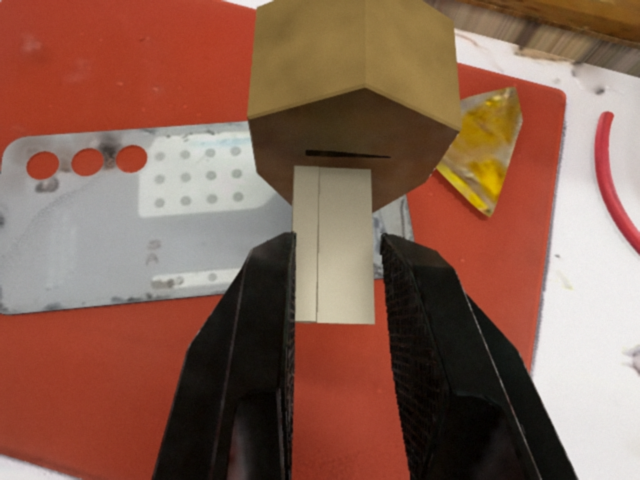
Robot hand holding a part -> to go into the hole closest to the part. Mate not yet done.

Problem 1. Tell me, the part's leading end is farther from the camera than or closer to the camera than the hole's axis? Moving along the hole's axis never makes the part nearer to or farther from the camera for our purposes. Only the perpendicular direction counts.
Farther
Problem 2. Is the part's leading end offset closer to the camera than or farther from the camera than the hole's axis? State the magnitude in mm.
3.2 mm farther
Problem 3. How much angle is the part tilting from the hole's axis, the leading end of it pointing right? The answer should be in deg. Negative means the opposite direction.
-1
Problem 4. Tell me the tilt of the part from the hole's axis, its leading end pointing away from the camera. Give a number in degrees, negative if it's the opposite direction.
2
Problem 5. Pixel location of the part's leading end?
[332, 168]
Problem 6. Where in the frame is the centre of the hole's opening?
[348, 155]
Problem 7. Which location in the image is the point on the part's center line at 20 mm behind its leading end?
[332, 243]
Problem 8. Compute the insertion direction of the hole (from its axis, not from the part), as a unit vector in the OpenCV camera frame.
[0.03, -0.95, 0.30]
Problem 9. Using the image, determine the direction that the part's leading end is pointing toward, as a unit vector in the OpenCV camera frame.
[0.02, -0.94, 0.33]
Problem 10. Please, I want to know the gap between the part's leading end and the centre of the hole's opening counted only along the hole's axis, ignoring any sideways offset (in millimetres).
1.9
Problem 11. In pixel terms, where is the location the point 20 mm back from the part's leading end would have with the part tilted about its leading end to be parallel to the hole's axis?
[331, 243]
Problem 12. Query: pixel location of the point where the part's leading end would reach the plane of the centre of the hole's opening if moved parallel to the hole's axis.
[332, 161]
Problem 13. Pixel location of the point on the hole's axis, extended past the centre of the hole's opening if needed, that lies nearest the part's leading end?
[348, 162]
